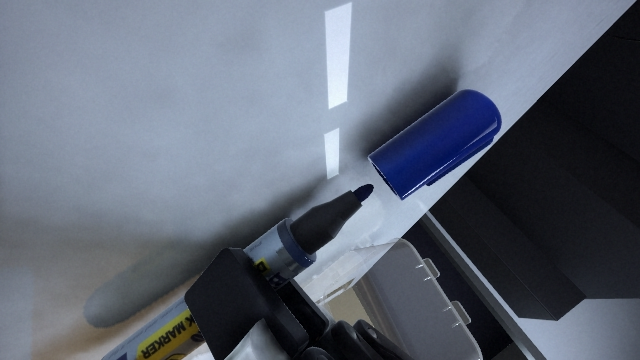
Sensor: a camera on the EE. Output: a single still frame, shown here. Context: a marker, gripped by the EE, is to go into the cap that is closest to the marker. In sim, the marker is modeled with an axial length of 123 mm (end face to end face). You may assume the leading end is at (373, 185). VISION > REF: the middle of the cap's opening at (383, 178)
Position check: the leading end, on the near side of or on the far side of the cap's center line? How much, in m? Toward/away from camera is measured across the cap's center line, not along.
Hard to tell from this view: somewhere between 0.0020 m to the near side and 0.0200 m to the far side. I'd look again from closer, or from another side.
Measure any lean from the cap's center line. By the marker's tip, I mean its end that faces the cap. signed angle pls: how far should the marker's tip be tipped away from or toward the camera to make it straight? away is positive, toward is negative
-4.6°
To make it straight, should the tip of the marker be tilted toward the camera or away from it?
The tip should be tilted 4.6° toward the camera.
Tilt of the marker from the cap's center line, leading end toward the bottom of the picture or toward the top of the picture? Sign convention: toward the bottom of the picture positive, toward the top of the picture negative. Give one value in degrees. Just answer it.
-1.2
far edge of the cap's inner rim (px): (382, 179)
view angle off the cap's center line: 86.6°
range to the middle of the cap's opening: 7.7 cm
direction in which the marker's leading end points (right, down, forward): [0.79, -0.61, -0.08]
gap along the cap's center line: 0.0039 m
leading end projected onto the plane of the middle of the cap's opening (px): (383, 178)
